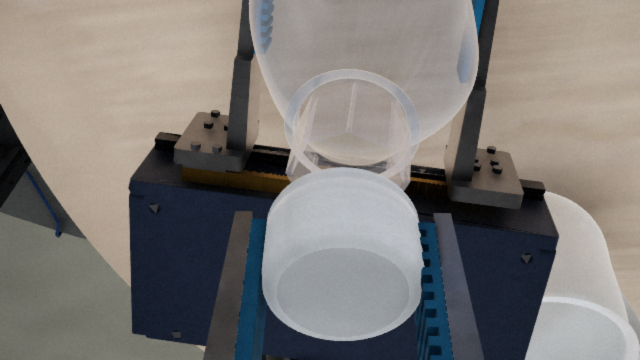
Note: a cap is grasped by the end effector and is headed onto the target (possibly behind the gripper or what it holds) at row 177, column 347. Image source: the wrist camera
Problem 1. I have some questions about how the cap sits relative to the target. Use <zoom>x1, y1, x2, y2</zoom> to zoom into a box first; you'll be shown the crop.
<zoom>220, 60, 500, 340</zoom>
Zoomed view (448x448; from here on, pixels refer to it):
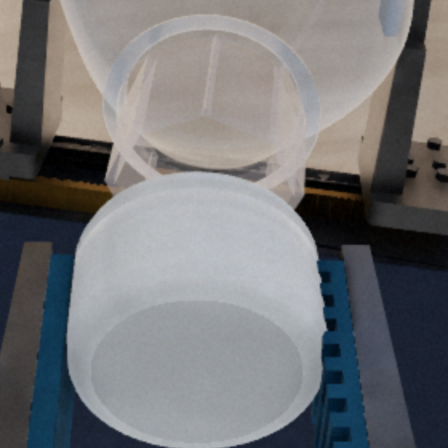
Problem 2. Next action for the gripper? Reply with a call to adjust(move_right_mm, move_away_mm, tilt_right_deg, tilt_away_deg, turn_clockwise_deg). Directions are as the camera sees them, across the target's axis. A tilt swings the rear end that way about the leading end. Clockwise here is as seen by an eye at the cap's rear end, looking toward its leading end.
adjust(-0.3, -5.9, -5, 2, 0)
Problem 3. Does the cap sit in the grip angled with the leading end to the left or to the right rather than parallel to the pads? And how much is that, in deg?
0°
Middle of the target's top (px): [203, 188]
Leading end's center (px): [196, 255]
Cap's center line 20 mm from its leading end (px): [196, 364]
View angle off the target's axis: 40°
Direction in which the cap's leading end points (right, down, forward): [0.02, -0.63, 0.77]
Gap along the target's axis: 7 mm
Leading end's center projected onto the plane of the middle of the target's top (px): [201, 219]
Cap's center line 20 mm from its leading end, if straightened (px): [181, 366]
